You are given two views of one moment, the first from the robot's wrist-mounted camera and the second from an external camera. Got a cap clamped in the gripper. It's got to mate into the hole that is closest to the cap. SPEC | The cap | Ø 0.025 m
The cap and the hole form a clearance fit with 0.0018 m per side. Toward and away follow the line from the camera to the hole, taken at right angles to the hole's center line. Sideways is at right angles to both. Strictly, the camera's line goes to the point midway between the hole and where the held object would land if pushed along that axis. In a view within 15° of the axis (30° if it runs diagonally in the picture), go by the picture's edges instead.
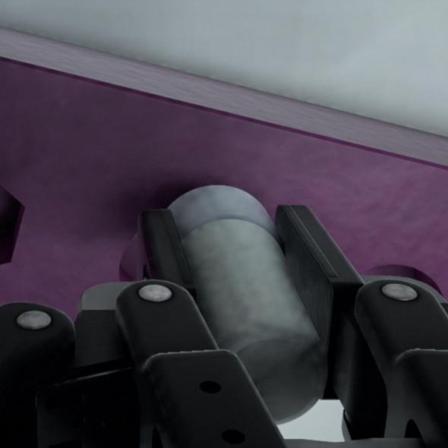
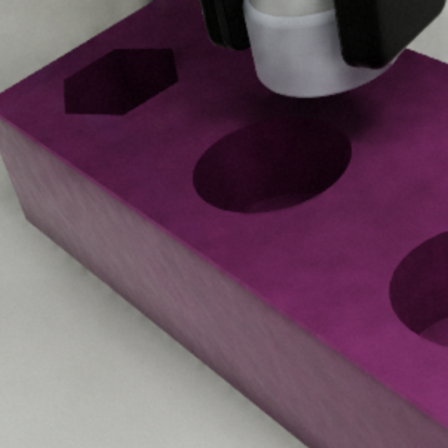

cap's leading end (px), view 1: [213, 238]
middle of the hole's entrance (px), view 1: [179, 271]
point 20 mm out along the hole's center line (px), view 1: [193, 315]
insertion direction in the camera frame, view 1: [-0.01, -0.31, 0.95]
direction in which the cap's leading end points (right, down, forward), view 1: [0.00, -0.32, 0.95]
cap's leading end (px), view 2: [328, 57]
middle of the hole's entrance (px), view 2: [270, 163]
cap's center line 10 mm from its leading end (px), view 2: [320, 7]
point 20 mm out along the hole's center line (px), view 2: [250, 69]
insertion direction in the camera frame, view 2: [0.33, 0.70, 0.63]
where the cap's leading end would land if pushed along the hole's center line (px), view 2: [338, 122]
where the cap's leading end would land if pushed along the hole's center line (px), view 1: [202, 213]

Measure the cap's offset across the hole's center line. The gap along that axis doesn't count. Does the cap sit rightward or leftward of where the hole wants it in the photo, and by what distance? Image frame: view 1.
Rightward, 9.4 mm

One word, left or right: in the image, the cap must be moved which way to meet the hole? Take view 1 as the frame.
left

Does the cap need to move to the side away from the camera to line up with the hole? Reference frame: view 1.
Yes

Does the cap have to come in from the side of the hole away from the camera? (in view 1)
No
